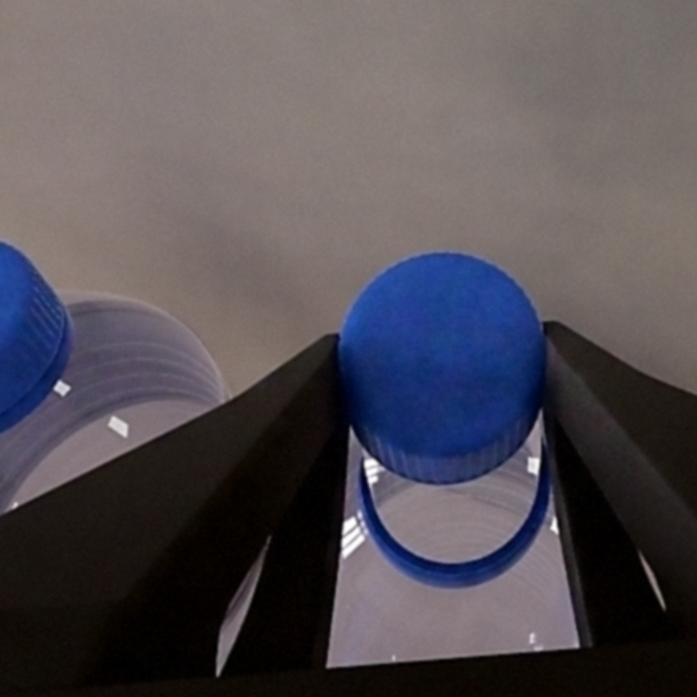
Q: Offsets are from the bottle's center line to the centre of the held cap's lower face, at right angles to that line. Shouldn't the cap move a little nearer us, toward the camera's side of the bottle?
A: Yes
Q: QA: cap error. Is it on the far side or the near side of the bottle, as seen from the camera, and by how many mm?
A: Far side, 7.6 mm
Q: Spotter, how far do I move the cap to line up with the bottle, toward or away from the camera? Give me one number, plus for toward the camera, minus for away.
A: +7.6 mm
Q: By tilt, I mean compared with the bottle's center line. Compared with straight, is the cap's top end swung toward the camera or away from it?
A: The top end is swung toward the camera.
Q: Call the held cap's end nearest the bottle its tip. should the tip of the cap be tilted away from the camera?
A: no
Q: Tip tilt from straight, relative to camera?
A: 7.2° away from the camera.
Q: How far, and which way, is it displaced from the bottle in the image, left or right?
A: 0.6 mm left
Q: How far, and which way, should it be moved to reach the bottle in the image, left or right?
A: 0.6 mm right
